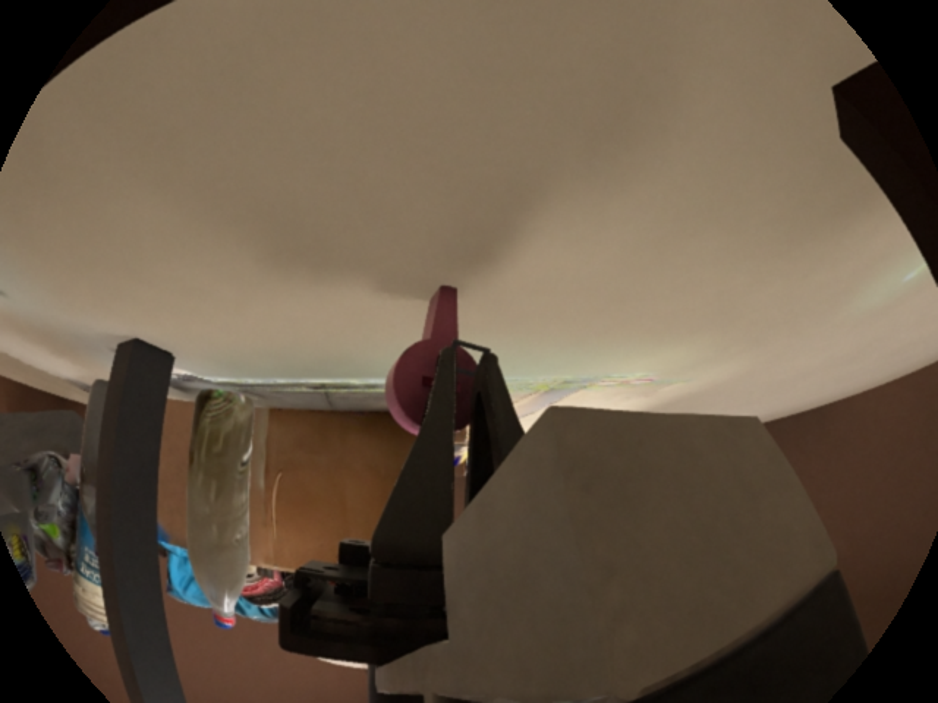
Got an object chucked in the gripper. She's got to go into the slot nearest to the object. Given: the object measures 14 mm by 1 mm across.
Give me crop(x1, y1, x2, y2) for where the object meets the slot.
crop(380, 300, 530, 450)
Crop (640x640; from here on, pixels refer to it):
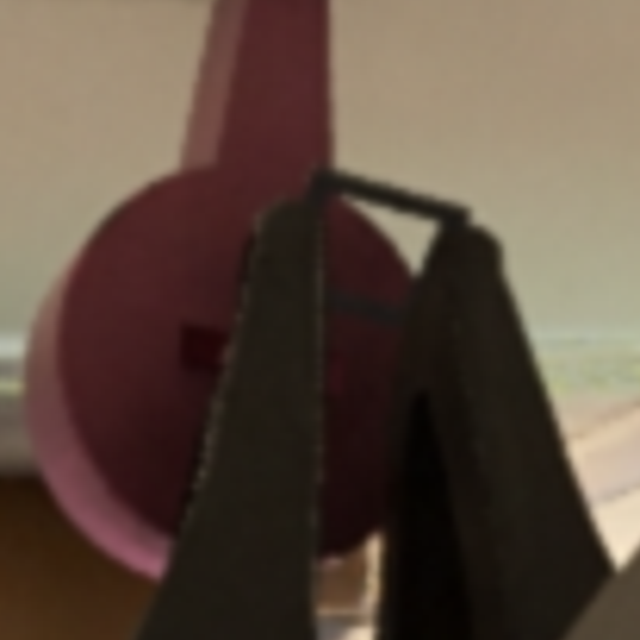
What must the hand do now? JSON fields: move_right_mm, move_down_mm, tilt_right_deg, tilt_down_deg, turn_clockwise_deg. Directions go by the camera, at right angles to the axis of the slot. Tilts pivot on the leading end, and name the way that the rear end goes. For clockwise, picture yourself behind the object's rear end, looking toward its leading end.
{"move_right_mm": -4.1, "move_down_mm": 2.7, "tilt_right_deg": 11, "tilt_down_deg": 15, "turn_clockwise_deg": -12}
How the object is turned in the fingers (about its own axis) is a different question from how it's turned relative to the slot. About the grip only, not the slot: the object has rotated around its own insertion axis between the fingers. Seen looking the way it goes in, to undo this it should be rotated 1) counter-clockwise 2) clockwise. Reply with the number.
1
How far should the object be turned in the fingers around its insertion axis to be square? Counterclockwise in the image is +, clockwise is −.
10°
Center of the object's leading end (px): (345, 308)
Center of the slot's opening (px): (263, 360)
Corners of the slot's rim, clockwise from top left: (182, 322), (343, 353), (341, 395), (178, 366)
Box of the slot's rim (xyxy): [178, 322, 343, 395]
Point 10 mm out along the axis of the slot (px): (301, 334)
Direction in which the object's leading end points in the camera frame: [-0.23, 0.57, 0.79]
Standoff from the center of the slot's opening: 11 mm
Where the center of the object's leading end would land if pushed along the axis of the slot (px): (300, 338)
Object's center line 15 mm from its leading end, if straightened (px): (416, 261)
